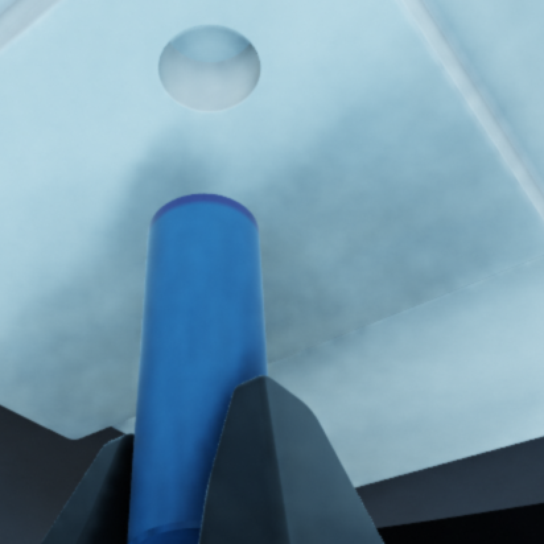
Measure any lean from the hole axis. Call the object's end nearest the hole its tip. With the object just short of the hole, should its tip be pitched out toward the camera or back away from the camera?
Out toward the camera
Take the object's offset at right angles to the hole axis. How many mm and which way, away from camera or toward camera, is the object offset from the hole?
2 mm away from the camera.
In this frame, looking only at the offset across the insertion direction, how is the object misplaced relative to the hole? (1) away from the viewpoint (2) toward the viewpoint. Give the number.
1
